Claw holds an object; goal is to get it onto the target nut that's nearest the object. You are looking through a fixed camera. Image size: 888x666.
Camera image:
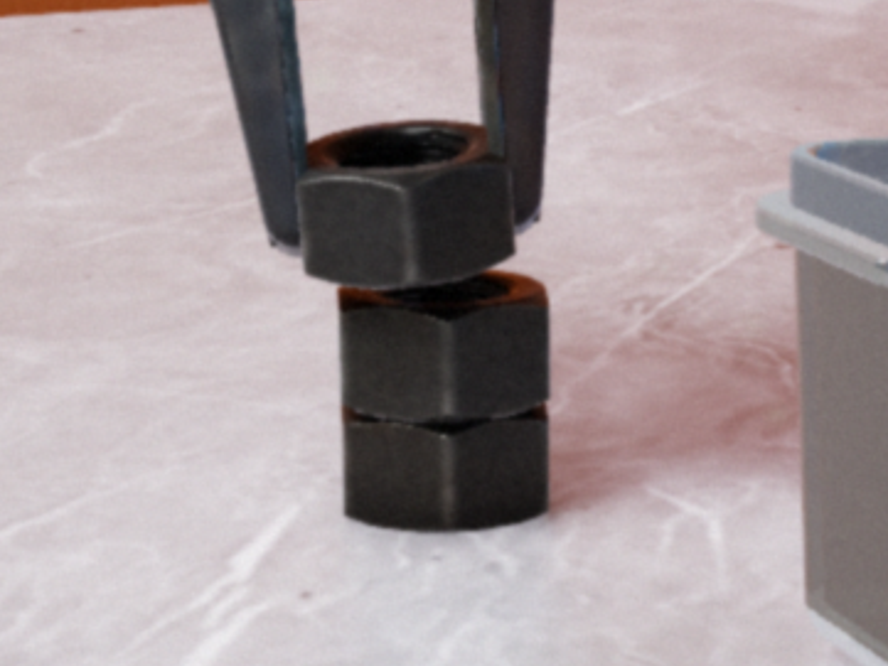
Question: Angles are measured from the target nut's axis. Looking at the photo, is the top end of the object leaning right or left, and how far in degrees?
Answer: Left, 4°
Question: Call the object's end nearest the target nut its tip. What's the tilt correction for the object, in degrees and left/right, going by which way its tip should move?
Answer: 4° left
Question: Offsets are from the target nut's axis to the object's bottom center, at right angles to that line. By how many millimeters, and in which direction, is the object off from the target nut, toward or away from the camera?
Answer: 3.9 mm toward the camera
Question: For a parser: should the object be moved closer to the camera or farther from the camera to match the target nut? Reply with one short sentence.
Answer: It should be moved farther from the camera.
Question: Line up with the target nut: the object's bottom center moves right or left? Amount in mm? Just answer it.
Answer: Right, 3.7 mm
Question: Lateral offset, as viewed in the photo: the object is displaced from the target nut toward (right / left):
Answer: Left
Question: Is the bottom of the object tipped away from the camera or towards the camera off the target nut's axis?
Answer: Away
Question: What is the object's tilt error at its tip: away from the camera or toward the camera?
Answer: The tip is off by 6° away from the camera.
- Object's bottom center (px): [408, 258]
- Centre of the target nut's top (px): [442, 287]
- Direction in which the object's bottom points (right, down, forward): [0.08, 0.96, 0.28]
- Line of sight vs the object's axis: 73 degrees
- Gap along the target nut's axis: 4.1 mm
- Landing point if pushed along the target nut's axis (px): [409, 294]
